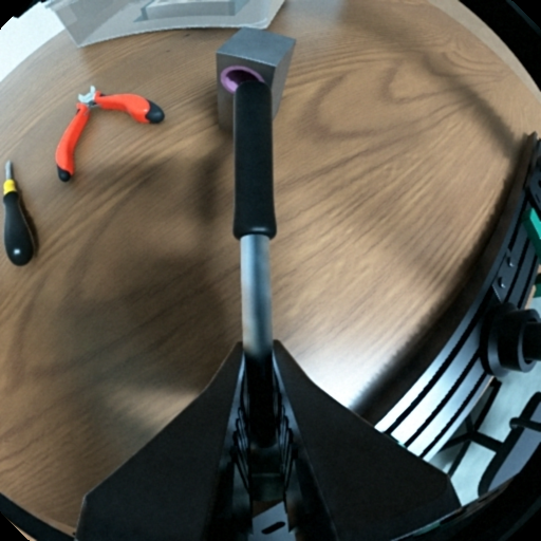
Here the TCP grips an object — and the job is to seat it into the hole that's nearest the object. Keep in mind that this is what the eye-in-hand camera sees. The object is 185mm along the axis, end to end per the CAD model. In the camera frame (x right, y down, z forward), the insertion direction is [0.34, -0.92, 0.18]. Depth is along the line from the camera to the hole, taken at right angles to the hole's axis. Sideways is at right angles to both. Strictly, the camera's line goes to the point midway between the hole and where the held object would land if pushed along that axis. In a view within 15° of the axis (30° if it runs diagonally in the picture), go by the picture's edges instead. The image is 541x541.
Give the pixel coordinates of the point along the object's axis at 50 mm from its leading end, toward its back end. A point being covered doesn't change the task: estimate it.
(253, 161)
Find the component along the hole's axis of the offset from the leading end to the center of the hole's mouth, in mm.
3.4 mm
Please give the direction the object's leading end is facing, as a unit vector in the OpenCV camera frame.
[-0.03, -0.98, 0.18]
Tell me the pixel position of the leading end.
(253, 89)
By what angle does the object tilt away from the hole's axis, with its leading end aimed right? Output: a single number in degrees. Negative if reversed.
-19
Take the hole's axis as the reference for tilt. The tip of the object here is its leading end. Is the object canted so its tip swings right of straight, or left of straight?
Left
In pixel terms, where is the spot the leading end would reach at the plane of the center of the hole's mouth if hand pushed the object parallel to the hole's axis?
(255, 85)
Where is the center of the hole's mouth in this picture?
(242, 82)
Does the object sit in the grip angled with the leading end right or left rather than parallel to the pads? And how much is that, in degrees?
right, 1°
